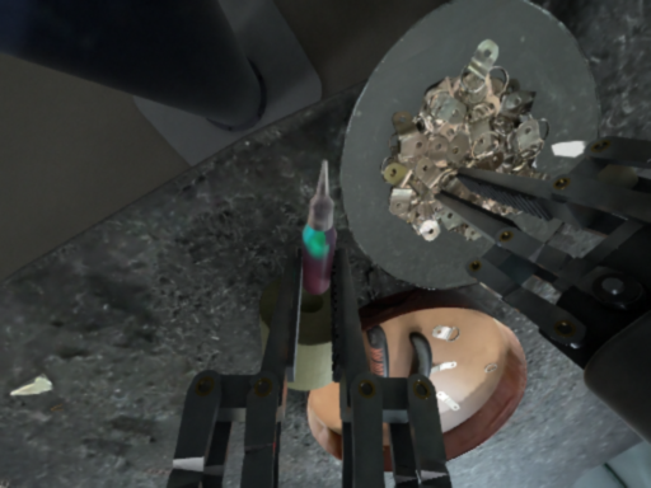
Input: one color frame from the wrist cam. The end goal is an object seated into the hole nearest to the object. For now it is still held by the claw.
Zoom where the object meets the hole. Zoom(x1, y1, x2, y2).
zoom(200, 150, 380, 330)
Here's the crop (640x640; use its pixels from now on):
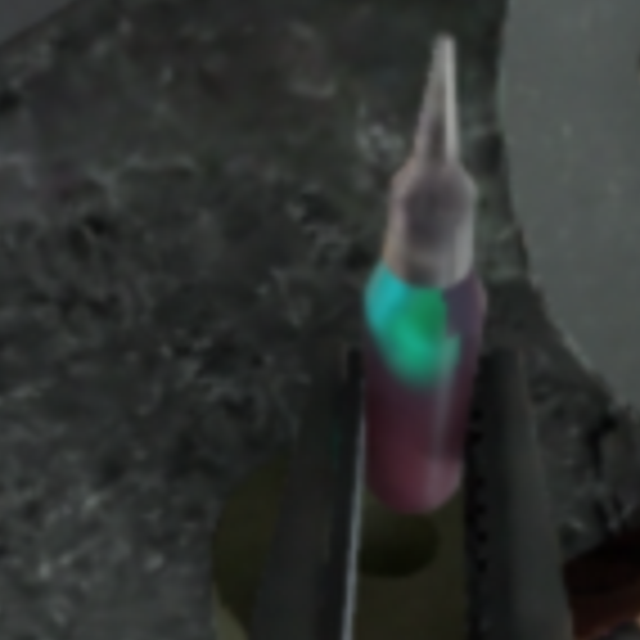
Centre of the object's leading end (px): (411, 475)
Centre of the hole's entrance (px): (388, 538)
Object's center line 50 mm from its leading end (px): (427, 265)
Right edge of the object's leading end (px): (459, 478)
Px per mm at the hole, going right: 5.2
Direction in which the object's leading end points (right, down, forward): [-0.07, 0.70, 0.71]
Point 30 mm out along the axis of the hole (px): (397, 415)
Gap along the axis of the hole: 18.3 mm
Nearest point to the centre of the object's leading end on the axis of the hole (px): (393, 466)
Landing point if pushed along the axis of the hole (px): (405, 547)

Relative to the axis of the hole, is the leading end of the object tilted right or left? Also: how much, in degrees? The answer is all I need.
Right, 0.3°

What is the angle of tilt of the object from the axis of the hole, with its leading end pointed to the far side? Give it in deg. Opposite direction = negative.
12.5

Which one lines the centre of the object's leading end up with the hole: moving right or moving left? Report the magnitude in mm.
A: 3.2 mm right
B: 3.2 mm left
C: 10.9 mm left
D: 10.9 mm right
B
